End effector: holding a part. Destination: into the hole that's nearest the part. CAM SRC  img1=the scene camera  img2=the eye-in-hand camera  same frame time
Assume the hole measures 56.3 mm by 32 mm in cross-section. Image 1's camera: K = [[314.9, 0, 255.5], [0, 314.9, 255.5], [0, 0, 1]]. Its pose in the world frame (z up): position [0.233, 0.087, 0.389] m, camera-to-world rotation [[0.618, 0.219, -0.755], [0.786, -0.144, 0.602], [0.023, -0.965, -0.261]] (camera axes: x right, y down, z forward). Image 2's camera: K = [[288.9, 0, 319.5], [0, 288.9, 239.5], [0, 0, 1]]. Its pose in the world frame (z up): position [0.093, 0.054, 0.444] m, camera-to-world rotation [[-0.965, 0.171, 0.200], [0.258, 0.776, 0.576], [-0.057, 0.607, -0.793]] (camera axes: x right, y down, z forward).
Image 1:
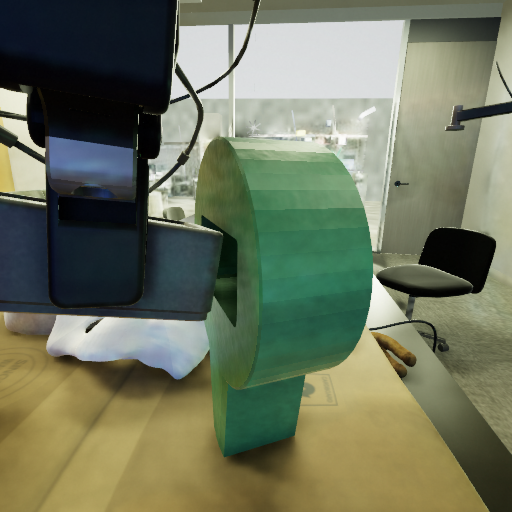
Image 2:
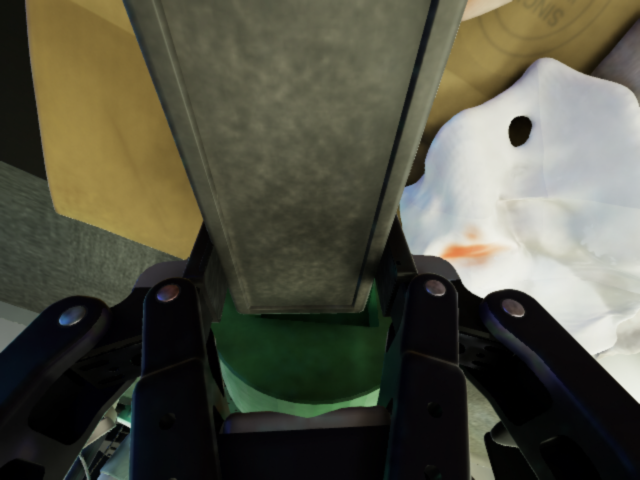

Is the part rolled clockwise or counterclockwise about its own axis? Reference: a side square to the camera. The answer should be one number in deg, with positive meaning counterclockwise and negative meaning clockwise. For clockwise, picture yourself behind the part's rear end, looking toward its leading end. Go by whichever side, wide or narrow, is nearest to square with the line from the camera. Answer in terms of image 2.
-1
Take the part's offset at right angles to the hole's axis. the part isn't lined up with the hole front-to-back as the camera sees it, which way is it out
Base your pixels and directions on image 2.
forward, toward the camera
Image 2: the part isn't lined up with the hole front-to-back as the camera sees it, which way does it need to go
back, away from the camera
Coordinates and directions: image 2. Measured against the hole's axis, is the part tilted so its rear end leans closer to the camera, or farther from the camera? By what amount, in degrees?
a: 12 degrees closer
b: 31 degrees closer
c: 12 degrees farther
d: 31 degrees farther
a
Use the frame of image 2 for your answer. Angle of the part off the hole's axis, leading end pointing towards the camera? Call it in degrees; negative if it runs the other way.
-12
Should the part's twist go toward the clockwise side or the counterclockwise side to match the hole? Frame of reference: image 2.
clockwise
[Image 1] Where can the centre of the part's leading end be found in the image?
x=201, y=263
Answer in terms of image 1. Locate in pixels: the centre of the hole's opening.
x=216, y=263
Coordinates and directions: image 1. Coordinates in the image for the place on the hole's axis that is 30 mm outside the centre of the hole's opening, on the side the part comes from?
x=137, y=270
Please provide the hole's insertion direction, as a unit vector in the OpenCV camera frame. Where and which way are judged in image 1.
[0.93, -0.07, 0.35]
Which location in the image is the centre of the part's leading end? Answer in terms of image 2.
x=301, y=286
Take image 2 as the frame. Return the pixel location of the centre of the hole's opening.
x=316, y=294
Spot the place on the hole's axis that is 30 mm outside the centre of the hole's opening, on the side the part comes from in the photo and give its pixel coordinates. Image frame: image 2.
x=318, y=243
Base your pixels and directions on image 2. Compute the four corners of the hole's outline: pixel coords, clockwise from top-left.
x=264, y=266, x=373, y=274, x=379, y=327, x=247, y=317
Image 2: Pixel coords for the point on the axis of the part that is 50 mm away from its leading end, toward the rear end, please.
x=300, y=202
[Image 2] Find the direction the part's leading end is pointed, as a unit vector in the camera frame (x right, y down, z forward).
[-0.04, 0.65, 0.75]
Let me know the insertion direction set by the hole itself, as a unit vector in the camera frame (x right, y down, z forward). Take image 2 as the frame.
[-0.04, 0.79, 0.61]
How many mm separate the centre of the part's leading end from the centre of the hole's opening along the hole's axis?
7.2 mm
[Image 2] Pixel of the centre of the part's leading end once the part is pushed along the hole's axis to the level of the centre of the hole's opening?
x=301, y=297
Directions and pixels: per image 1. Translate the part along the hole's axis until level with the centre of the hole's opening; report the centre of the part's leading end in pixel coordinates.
x=220, y=262
